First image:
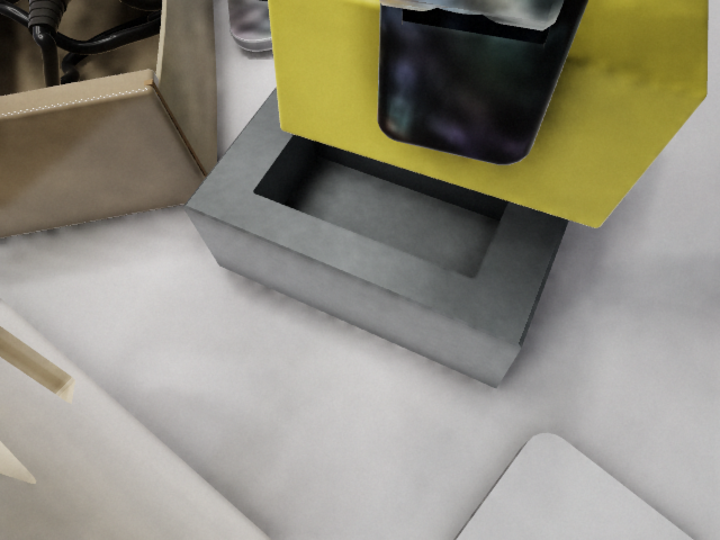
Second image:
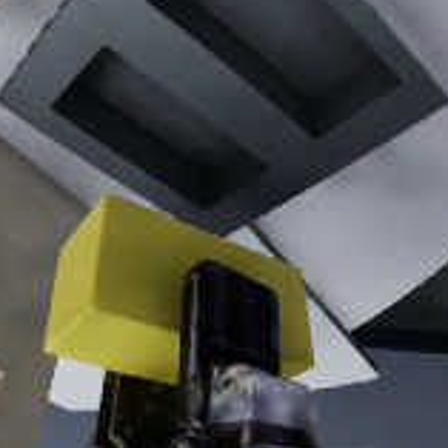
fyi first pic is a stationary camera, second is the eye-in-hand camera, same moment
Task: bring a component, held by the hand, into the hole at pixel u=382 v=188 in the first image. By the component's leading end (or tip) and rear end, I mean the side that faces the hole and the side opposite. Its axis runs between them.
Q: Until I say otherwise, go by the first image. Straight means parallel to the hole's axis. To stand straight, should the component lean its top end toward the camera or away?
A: toward
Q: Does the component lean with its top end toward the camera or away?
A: away
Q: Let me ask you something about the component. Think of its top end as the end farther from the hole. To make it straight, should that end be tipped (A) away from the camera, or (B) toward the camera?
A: B
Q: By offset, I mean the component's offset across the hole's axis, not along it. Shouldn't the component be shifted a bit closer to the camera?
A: No
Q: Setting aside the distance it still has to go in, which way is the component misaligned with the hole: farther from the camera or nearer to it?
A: Nearer
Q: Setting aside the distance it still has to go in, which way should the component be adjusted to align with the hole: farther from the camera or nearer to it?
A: Farther
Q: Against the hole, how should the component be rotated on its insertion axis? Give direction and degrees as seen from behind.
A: Clockwise 7°
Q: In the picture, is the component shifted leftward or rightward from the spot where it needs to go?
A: It's shifted rightward.
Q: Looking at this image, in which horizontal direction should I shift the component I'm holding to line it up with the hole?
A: To the left.
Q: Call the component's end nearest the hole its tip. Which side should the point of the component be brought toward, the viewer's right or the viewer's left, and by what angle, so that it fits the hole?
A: The viewer's right, 7°
